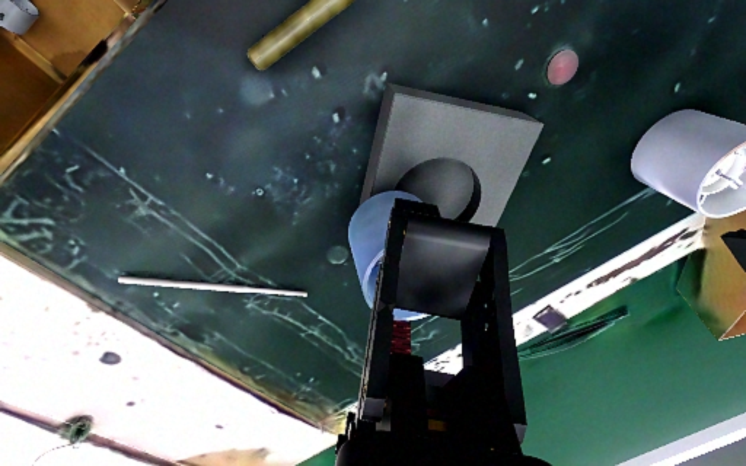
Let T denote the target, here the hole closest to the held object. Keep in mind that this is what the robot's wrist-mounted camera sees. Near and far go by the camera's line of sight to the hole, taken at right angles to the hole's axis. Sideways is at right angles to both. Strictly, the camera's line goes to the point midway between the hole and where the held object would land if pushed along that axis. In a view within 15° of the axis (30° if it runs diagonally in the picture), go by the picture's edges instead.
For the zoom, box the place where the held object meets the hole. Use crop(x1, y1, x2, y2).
crop(190, 70, 530, 410)
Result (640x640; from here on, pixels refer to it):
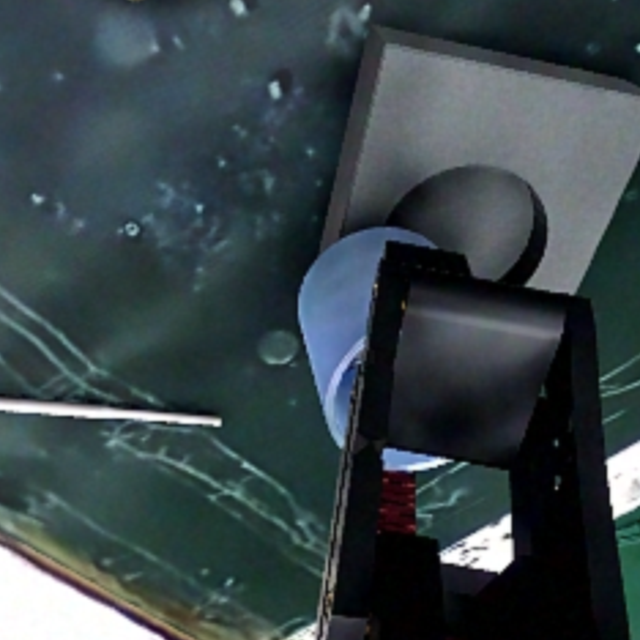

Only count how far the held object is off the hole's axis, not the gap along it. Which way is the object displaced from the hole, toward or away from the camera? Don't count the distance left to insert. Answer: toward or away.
away

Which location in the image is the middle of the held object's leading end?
(376, 300)

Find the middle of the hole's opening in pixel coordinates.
(463, 248)

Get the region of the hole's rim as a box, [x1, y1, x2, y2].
[377, 165, 547, 320]

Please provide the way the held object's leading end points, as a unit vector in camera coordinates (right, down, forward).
[-0.21, -0.49, 0.85]

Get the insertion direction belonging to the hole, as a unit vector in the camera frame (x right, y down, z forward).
[-0.12, -0.55, 0.83]

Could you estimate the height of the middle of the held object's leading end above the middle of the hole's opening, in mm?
3.8 mm

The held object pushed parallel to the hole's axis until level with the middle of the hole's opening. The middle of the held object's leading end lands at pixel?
(374, 294)
